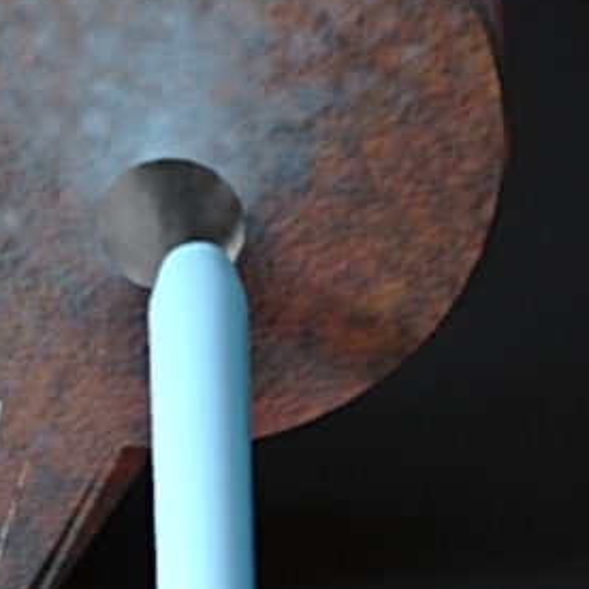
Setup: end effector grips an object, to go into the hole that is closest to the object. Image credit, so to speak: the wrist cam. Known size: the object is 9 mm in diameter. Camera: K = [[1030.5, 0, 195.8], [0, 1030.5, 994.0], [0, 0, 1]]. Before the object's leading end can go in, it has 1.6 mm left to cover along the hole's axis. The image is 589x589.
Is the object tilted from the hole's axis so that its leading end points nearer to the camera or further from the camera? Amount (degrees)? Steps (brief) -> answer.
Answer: If it were straight, the object would be seen about 45° from end-on
It's seen about 49° from end-on
Its tail end leans 49 - 45 = 4° further from the camera, so its leading end points nearer to the camera
So: nearer, 4°
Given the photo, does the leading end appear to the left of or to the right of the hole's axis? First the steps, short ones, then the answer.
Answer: Leading end at (197, 273), hole at (171, 228)
Gap along the axis ≈ 1.6 mm
Pushed straight in, it lands at (197, 258)
Its miss has a component of 26.1 px to the right
Scale that way ≈ 10.82 px/mm
Offset = 26.1 / 10.82 = 2.4 mm
So: right
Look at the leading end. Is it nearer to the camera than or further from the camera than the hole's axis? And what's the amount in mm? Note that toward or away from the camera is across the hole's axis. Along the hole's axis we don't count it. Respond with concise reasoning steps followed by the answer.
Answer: Leading end at (197, 273), hole at (171, 228)
Gap along the axis ≈ 1.6 mm
Pushed straight in, it lands at (197, 258)
Its miss has a component of 30.0 px further from the camera
Scale that way ≈ 9.57 px/mm
Offset = 30.0 / 9.57 = 3.1 mm
So: further, 3.1 mm
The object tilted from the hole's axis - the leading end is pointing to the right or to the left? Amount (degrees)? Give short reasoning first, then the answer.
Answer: Leading end at (197, 273)
20 mm back along its center line: (203, 475)
If it were straight, that would be at (200, 466)
The difference has a component of 3.9 px to the right
At about 10.98 px/mm, that's 3.9 / 10.98 = 0.4 mm
Its tail end leans asin(0.4 / 20) = 1° that way, so its leading end points to the left
So: left, 1°
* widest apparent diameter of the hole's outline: 147 px
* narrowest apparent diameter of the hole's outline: 132 px
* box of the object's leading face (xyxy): [156, 239, 239, 305]
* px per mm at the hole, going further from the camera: 9.9
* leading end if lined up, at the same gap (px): (171, 244)
